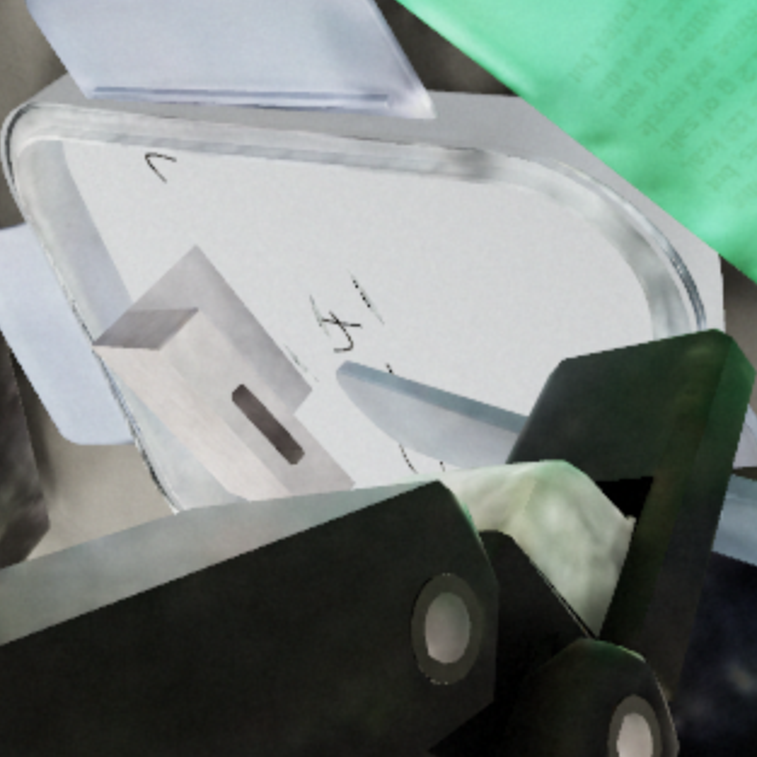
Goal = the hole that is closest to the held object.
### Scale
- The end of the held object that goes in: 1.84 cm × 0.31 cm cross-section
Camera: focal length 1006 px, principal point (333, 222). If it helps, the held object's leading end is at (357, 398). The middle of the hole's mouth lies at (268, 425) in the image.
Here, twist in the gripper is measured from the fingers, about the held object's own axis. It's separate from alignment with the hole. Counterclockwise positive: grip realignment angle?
-4°

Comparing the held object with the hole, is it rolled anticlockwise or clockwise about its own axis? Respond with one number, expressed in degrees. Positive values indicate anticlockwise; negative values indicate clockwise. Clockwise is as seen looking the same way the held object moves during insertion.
1

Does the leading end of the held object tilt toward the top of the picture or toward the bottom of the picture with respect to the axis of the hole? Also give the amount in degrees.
Up, 4°

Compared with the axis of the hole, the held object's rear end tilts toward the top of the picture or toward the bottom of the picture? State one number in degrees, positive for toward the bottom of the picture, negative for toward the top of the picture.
4
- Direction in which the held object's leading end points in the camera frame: [-0.45, 0.02, 0.89]
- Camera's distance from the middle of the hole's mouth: 19.4 cm
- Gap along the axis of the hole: 32 mm
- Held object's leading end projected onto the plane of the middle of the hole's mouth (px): (276, 387)
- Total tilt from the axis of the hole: 4°
